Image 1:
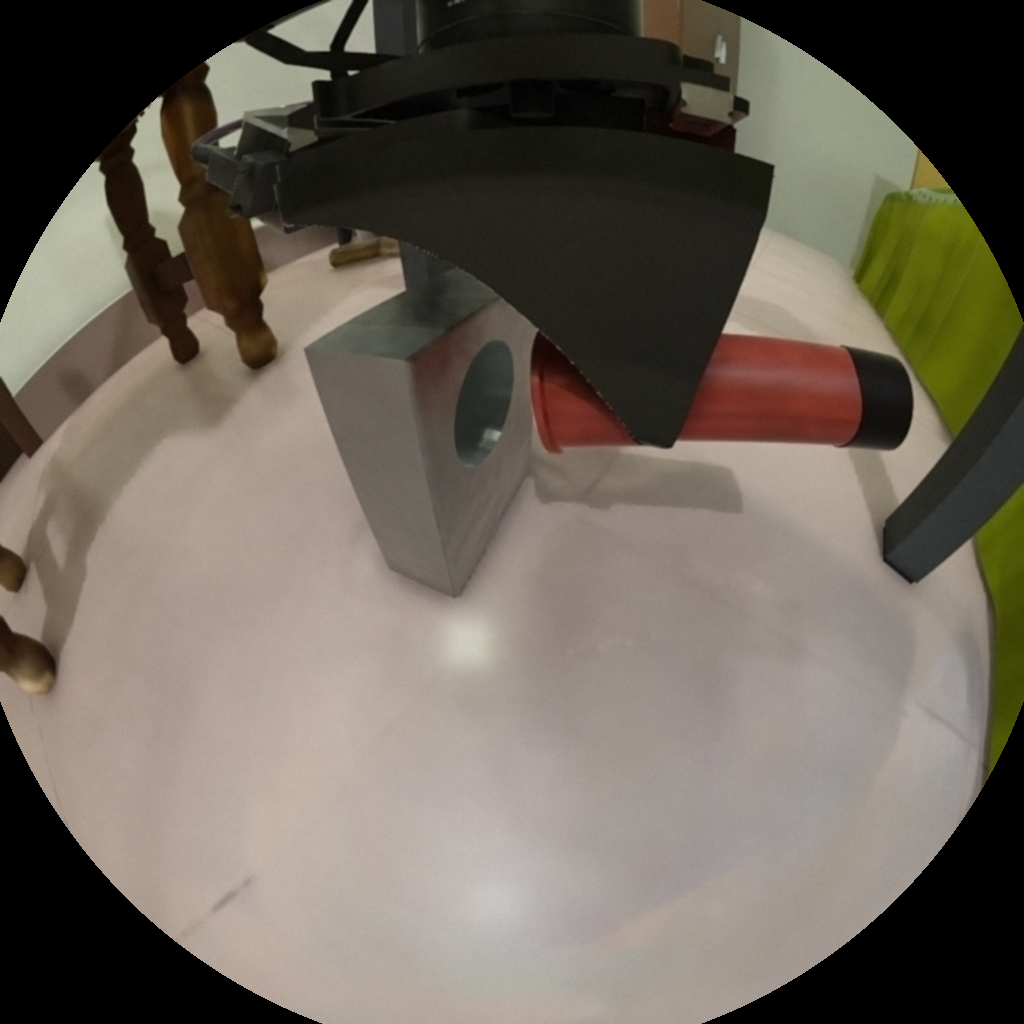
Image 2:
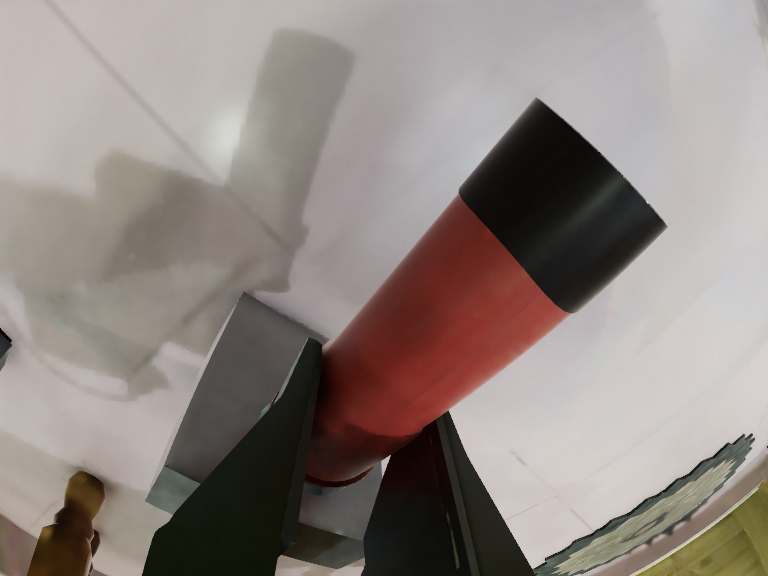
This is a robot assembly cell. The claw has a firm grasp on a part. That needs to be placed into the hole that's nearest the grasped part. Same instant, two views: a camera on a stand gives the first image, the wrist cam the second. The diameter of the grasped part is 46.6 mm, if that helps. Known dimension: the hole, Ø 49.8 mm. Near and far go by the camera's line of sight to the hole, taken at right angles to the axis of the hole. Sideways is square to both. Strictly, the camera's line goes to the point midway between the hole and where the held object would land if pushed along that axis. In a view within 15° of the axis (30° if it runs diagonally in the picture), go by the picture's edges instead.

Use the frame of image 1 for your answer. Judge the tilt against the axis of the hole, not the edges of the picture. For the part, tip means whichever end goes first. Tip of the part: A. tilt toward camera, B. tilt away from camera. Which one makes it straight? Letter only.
A
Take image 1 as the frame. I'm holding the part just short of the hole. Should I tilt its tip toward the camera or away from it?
Toward the camera.
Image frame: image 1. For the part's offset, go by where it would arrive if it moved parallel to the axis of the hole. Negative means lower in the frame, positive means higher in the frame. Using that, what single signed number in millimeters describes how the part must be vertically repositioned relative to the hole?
-10 mm
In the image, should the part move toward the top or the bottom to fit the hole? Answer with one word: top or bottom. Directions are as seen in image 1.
bottom
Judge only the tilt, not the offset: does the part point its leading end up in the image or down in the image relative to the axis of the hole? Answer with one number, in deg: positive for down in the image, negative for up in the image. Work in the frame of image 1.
17
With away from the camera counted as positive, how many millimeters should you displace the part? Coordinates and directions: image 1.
1 mm
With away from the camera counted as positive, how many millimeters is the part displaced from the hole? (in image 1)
-1 mm
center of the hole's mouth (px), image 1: (487, 403)
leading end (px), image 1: (549, 389)
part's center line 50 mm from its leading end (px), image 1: (693, 386)
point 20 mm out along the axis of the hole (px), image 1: (537, 416)
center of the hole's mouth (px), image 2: (307, 444)
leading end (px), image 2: (324, 431)
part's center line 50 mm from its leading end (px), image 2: (391, 372)
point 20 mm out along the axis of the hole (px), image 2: (332, 421)
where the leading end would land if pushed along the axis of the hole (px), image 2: (296, 457)
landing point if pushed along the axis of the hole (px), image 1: (492, 377)
